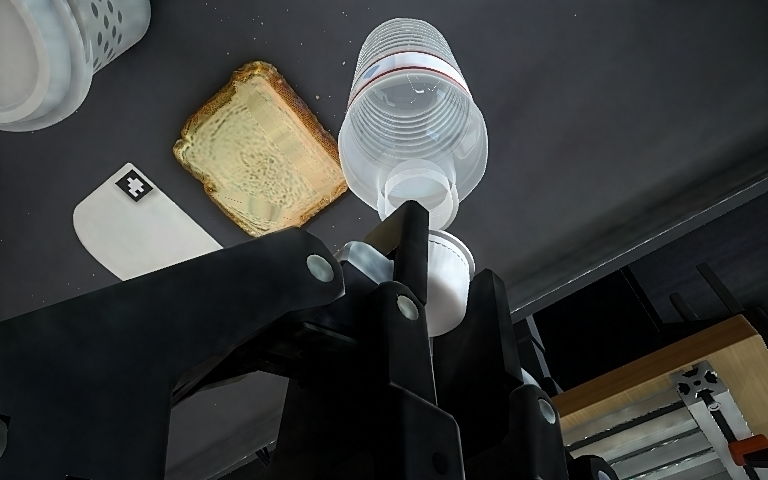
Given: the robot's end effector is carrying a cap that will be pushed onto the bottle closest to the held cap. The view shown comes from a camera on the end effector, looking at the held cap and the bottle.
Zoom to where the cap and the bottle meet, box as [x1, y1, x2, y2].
[330, 160, 530, 360]
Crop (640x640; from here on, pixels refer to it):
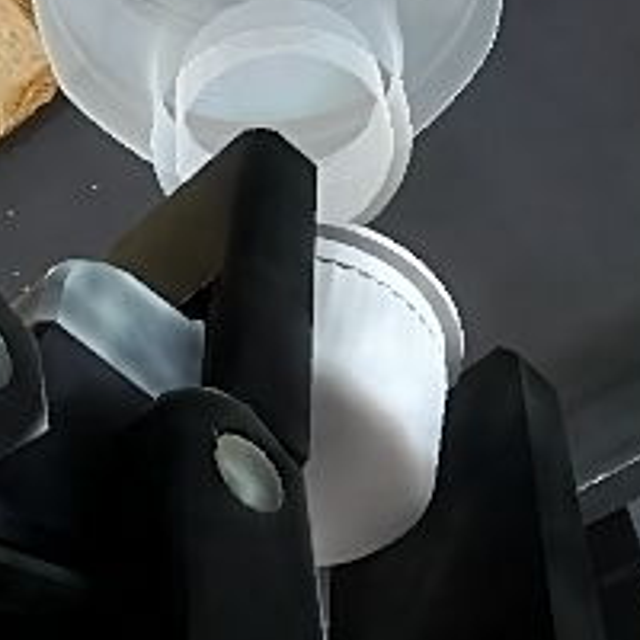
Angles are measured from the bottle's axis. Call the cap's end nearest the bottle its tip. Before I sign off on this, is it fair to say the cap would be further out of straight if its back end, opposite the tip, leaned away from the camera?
Yes
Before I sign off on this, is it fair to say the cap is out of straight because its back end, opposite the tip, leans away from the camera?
Yes
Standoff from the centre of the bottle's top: 28.2 mm
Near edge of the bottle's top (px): (273, 53)
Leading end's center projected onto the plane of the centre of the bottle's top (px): (287, 170)
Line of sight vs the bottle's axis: 30°
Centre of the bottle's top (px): (284, 151)
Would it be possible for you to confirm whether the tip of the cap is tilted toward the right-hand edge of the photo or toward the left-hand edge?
It is tilted toward the right-hand edge.
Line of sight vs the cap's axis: 43°
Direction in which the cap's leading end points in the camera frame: [0.21, -0.63, 0.74]
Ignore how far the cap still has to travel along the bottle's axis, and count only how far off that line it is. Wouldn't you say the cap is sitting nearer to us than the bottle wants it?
No
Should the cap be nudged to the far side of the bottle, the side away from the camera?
No
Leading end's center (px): (305, 331)
